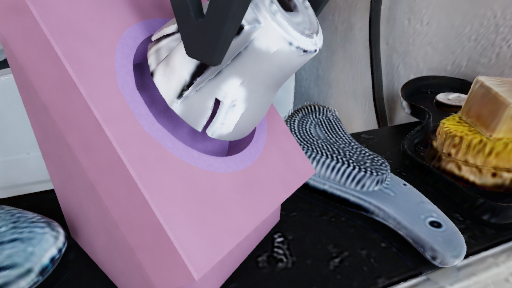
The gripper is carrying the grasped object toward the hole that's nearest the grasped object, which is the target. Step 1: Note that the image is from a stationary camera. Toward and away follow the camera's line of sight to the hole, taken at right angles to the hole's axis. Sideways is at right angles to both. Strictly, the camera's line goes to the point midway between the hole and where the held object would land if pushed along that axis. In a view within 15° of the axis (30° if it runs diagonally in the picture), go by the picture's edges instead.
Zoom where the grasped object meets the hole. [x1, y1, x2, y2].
[100, 0, 350, 250]
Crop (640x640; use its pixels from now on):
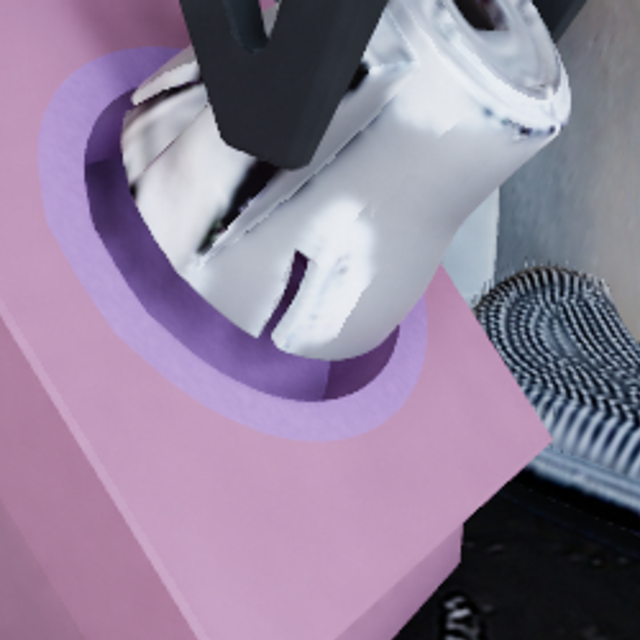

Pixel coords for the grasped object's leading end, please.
[279, 208]

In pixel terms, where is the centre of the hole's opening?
[264, 233]

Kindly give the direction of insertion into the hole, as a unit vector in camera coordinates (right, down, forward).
[-0.64, 0.43, 0.64]

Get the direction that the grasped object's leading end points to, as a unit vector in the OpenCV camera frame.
[-0.66, 0.42, 0.62]

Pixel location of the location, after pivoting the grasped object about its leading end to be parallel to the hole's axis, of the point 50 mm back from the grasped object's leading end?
[455, 32]

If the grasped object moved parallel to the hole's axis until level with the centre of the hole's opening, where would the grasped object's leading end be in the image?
[275, 212]

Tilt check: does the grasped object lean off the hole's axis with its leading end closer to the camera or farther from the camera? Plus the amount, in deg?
Closer, 0.9 degrees

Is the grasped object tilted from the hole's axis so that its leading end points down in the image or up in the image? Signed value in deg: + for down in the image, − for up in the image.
-1.3

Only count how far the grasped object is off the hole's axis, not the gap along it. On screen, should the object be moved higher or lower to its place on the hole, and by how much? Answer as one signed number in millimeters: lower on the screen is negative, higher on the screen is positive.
-1.3 mm

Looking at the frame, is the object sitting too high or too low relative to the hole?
Too high

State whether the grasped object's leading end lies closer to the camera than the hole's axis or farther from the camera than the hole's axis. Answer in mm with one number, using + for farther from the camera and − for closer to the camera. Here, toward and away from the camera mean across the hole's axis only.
6.5

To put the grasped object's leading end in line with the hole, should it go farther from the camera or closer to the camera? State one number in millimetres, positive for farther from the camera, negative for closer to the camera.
-6.5
